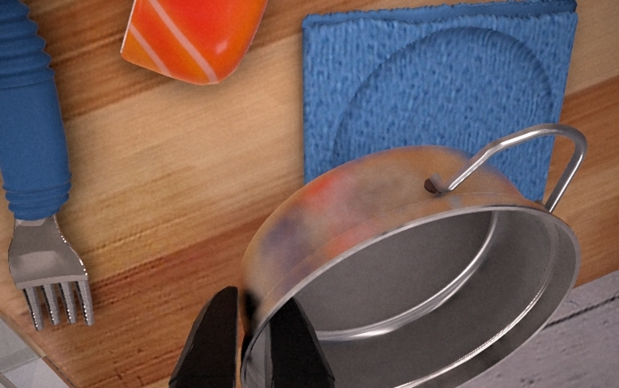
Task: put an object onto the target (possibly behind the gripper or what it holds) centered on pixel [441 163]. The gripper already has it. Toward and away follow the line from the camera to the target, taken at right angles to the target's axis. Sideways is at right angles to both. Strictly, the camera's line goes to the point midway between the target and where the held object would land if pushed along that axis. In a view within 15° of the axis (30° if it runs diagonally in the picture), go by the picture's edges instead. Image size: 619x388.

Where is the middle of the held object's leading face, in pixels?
[375, 253]
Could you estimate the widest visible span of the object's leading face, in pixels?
280 px
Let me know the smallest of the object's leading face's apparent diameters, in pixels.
166 px
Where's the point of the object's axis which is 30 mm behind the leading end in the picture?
[414, 332]
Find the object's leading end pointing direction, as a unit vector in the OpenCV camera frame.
[-0.28, -0.66, 0.69]
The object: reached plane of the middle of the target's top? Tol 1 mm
no
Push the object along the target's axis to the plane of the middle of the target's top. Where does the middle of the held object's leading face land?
[341, 192]
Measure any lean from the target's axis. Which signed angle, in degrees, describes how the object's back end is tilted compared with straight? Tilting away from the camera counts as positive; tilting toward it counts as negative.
+11°
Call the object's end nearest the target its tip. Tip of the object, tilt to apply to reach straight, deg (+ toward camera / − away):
-11°
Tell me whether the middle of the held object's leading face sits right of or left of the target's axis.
left
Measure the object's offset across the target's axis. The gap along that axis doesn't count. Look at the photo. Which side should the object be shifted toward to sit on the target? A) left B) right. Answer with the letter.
B
